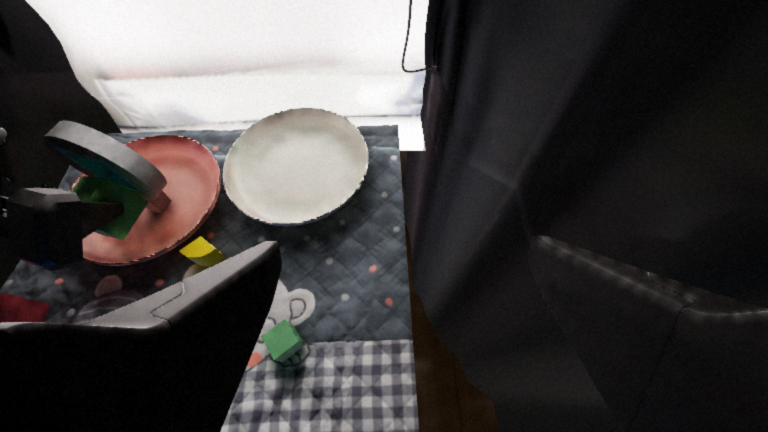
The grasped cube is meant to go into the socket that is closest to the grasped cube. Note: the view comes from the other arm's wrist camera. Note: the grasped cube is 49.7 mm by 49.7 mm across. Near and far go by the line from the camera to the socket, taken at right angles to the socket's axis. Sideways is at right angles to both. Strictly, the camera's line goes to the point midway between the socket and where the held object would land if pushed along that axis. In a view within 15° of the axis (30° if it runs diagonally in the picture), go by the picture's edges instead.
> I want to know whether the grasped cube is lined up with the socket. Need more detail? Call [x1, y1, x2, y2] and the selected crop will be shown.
[30, 80, 190, 240]
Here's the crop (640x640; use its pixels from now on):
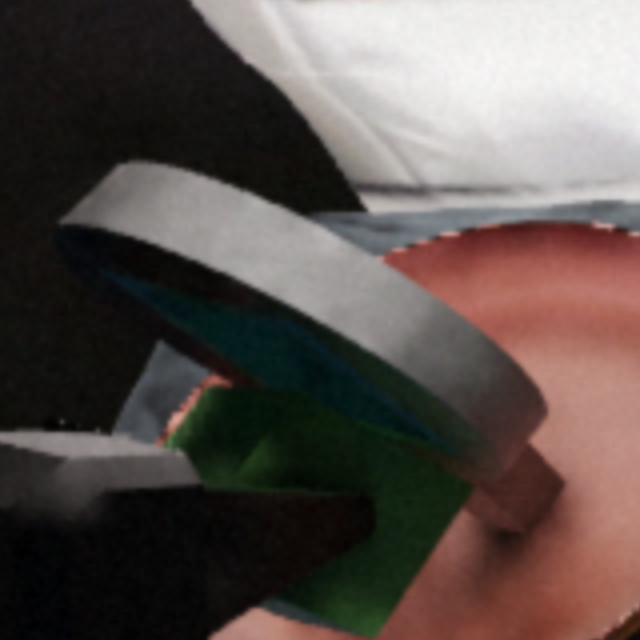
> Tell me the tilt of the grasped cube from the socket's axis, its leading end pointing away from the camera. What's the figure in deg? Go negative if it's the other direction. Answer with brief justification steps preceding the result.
If it were straight, the grasped cube would be seen about 78° from end-on
It's seen about 80° from end-on
Its rear end leans 80 - 78 = 2° farther from the camera, so its leading end points closer to the camera
Answer: -2
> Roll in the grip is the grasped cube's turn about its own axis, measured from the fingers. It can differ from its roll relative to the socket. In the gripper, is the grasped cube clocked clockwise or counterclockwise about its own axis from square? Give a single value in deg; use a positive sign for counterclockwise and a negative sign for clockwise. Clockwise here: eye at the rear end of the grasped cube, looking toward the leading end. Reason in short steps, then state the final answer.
Across its leading end, its midline runs from (253, 386) to (431, 481)
Square in the fingers, that would run from (262, 387) to (422, 479)
So it's rolled about 10° counterclockwise
Answer: +10
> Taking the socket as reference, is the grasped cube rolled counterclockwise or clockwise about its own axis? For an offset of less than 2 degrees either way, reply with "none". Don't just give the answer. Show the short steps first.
Across its leading end, its midline runs from (253, 386) to (431, 481)
Matched to the socket, that would run from (273, 390) to (411, 476)
So it's rolled about 20° counterclockwise
Answer: counterclockwise
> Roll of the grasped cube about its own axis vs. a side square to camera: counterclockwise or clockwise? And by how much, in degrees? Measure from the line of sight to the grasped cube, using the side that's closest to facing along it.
clockwise, 21 degrees
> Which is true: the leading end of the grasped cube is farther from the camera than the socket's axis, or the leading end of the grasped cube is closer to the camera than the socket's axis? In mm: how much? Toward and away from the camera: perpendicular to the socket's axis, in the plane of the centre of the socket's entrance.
Can't tell exactly from this view: somewhere between 2.0 mm closer and 17.0 mm farther. A closer look or another angle would help.
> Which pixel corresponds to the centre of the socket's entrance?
(293, 369)
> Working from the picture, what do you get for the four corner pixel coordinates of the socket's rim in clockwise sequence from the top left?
(136, 289), (296, 333), (434, 442), (290, 400)
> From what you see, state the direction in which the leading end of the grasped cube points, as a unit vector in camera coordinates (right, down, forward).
[0.29, -0.87, 0.39]
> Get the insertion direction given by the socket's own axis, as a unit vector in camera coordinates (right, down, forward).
[0.30, -0.84, 0.45]
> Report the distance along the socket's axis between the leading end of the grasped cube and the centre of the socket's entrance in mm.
6.9 mm
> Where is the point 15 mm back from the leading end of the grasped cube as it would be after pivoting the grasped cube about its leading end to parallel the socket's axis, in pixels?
(311, 479)
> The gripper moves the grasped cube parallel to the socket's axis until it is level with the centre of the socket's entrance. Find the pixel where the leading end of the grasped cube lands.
(362, 417)
